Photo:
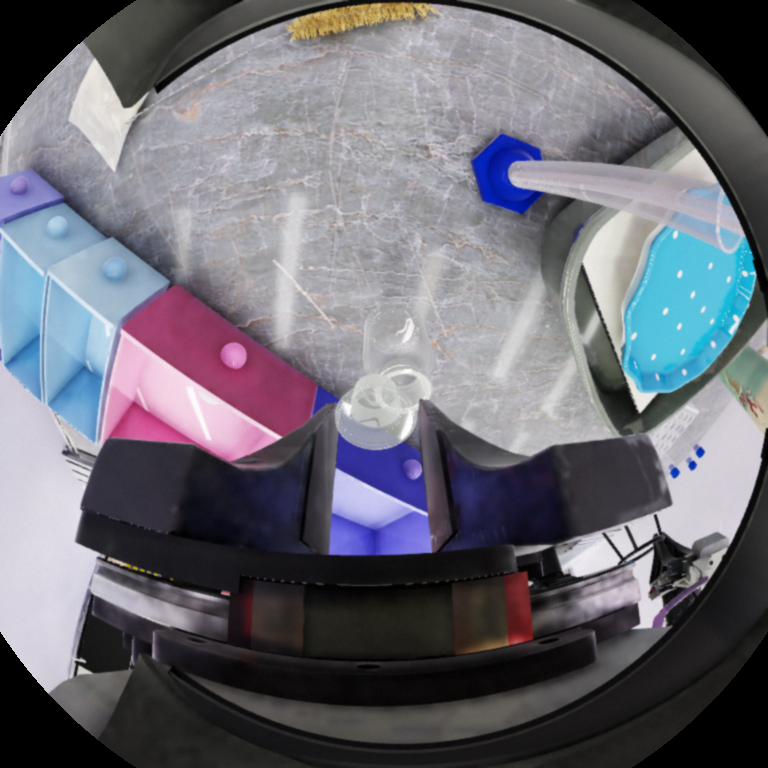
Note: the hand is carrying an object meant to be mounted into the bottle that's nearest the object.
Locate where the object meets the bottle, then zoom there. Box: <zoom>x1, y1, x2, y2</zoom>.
<zoom>260, 300, 440, 480</zoom>
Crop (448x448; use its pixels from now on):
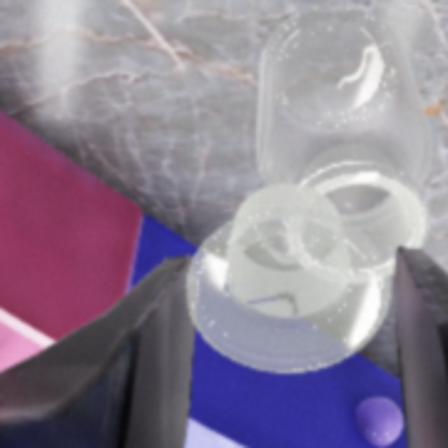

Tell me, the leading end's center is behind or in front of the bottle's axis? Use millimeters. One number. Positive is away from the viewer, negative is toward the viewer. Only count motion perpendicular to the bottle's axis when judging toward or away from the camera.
-10.0

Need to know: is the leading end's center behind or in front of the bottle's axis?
In front

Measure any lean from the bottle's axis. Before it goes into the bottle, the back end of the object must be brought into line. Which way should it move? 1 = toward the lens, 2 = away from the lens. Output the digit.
2

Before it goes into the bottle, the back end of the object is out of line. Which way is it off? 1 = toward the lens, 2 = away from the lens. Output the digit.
1

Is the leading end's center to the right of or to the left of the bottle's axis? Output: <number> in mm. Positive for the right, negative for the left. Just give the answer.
-14.9

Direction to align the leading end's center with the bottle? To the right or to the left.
Right
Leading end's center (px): [287, 229]
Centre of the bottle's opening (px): [357, 230]
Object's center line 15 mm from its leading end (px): [287, 273]
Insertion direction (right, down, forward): [-0.04, -0.60, 0.80]
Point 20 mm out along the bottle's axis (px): [365, 291]
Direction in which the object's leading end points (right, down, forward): [-0.03, -0.54, 0.84]
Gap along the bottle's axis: 9.7 mm
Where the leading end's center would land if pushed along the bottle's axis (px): [286, 201]
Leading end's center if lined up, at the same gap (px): [361, 258]
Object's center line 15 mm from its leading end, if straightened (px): [289, 277]
